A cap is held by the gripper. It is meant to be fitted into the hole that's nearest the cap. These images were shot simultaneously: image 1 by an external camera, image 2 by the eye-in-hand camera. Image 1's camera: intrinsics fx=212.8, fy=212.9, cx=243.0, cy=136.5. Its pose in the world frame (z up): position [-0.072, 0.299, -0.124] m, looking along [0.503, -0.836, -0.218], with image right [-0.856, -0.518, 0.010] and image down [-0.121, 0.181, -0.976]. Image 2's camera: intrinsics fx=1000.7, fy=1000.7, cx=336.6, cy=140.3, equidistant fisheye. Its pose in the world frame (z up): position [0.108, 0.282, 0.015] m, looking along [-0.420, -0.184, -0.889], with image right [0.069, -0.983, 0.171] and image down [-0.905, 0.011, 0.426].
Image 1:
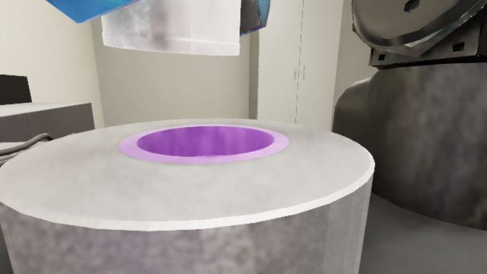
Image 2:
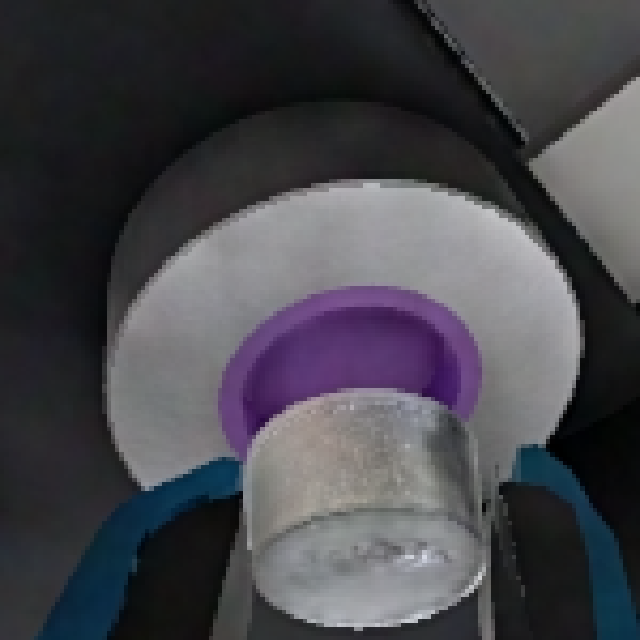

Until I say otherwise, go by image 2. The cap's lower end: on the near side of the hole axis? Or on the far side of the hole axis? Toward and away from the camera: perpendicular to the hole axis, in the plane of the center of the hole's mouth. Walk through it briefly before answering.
Image 2: leading end at (362, 463), hole at (352, 397)
Image 1: leading end at (177, 50), hole at (208, 136)
Let g be the gap along the axis, d the offset away from image 2's camera, and s the offset to the right in image 2
s ≈ -1.7 mm
In image 2 it looks 11.9 mm out along the axis: 0.66 g + 0.75 d = 11.9
In image 1 it looks 28.7 mm out along the axis: 0.98 g - 0.09 d + 0.2 s = 28.7
Solving: g = 28.8 mm, d = -9.4 mm
=> Near side

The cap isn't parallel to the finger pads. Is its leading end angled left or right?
Left

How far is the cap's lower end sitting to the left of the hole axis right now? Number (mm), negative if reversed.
1.7

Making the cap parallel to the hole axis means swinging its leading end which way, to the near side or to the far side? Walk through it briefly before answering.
Leading end at (362, 463)
20 mm back along its center line: (369, 557)
If it were straight, that would be at (385, 545)
The difference has a component of 8.7 px to the far side
At about 3.81 px/mm, that's 8.7 / 3.81 = 2.3 mm
Its rear end leans asin(2.3 / 20) = 7° that way, so its leading end points to the near side
=> Far side

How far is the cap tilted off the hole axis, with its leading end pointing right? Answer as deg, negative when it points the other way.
9

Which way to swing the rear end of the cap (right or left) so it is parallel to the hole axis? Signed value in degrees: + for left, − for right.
-9
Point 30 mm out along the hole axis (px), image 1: (206, 46)
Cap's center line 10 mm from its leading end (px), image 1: (175, 15)
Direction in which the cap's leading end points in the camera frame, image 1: [-0.08, 0.92, 0.39]
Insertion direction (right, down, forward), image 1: [-0.01, 0.98, 0.22]
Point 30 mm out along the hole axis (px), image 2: (382, 500)
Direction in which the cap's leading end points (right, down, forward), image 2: [-0.04, -0.56, 0.83]
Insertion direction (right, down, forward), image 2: [-0.17, -0.43, 0.89]
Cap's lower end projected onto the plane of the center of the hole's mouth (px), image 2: (334, 365)
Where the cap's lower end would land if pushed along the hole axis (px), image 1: (181, 136)
